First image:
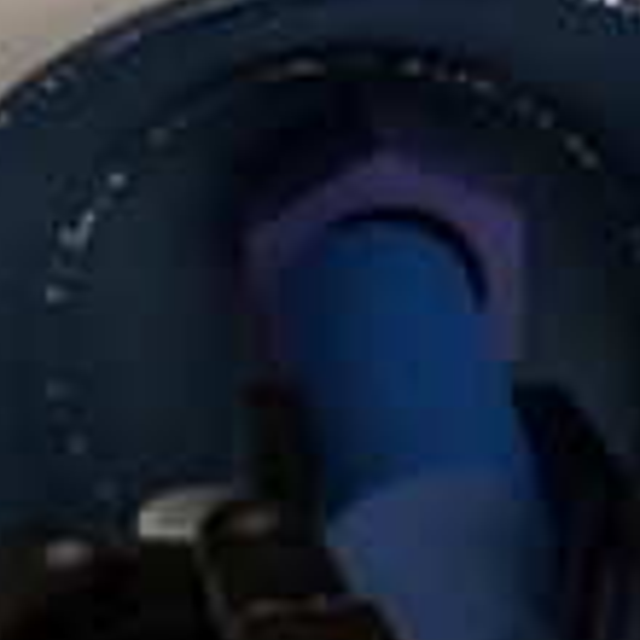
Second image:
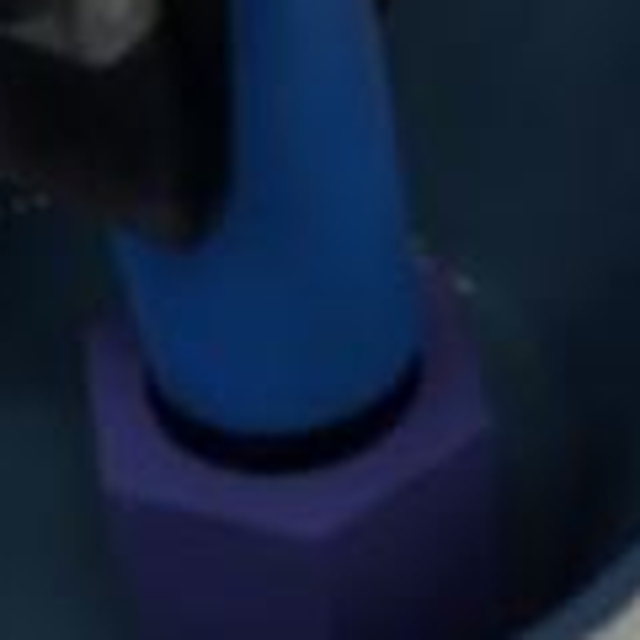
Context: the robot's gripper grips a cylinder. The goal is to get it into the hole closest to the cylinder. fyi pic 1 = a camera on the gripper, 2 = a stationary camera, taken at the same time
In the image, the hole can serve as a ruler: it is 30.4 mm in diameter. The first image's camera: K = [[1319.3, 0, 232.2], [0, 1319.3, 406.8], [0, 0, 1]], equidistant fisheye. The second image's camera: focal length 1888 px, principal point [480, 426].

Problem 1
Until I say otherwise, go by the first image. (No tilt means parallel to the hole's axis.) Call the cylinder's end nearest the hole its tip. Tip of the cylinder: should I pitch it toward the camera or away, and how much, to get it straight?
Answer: Away, 4°
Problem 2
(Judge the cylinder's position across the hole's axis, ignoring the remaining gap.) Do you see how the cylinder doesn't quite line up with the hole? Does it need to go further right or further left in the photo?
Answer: It needs to go further right.
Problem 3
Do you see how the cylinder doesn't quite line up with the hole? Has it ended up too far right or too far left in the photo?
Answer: It's ended up too far left.
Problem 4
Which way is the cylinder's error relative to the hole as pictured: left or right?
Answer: Left
